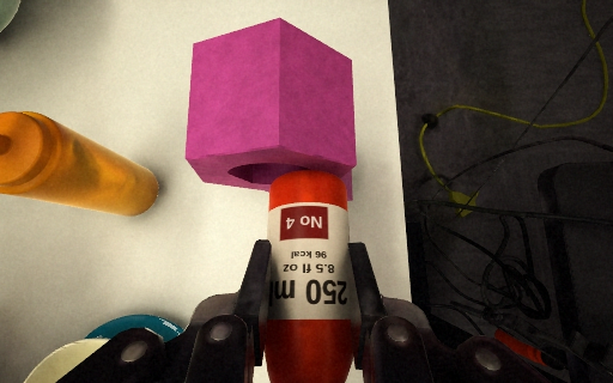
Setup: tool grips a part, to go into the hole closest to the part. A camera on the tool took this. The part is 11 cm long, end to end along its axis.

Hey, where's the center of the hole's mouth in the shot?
[272, 175]
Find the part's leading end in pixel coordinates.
[307, 184]
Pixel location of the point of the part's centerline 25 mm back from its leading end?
[308, 241]
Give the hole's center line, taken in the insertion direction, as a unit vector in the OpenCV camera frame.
[-0.01, -0.98, 0.19]
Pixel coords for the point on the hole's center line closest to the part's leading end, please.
[271, 184]
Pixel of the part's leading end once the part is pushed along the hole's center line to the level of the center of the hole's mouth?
[307, 174]
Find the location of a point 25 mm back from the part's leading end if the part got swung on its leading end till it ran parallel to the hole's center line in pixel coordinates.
[308, 243]
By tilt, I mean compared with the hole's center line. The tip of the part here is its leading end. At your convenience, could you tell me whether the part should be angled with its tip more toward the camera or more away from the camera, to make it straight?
Toward
